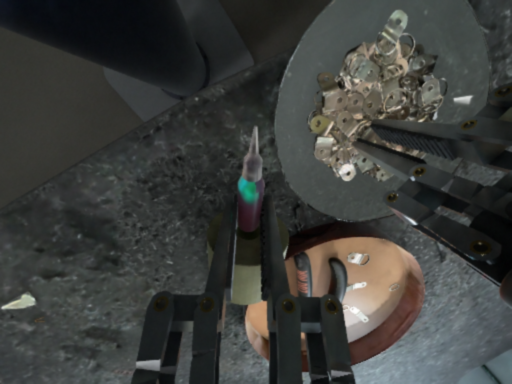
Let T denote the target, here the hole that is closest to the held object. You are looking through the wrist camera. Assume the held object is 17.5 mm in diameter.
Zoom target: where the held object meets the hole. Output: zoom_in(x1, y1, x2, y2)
zoom_in(180, 130, 310, 260)
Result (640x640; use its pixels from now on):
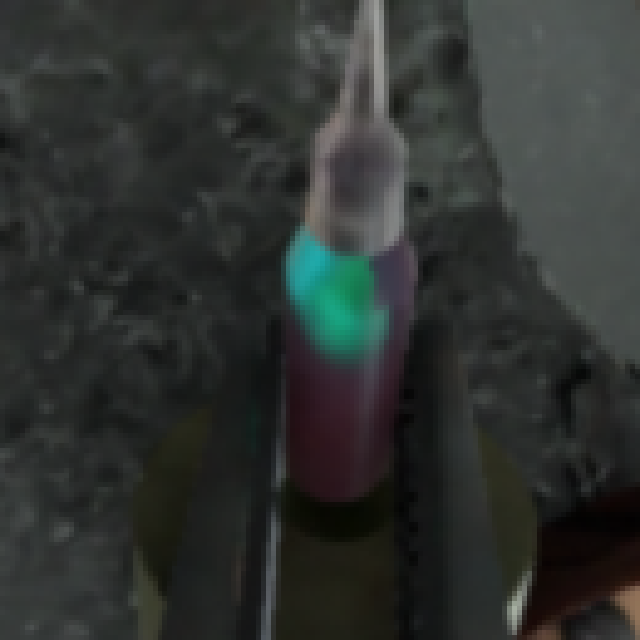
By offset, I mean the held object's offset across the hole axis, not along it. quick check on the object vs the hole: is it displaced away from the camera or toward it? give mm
away from the camera, 1.9 mm
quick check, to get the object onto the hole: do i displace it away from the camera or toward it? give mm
toward the camera, 1.9 mm
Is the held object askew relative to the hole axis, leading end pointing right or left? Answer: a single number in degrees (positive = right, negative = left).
0
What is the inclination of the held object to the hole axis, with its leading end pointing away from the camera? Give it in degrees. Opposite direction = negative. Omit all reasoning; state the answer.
13
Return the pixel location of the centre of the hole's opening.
(336, 496)
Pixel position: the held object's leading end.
(335, 460)
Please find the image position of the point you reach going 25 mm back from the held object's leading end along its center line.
(343, 359)
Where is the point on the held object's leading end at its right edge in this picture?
(388, 464)
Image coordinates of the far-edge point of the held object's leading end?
(339, 418)
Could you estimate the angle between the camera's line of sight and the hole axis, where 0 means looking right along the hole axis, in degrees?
46
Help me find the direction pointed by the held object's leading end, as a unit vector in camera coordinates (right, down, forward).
[-0.07, 0.70, 0.71]
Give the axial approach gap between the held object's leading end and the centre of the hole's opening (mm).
6.2
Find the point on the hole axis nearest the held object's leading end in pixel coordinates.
(339, 468)
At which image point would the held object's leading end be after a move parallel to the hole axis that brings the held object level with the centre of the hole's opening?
(333, 488)
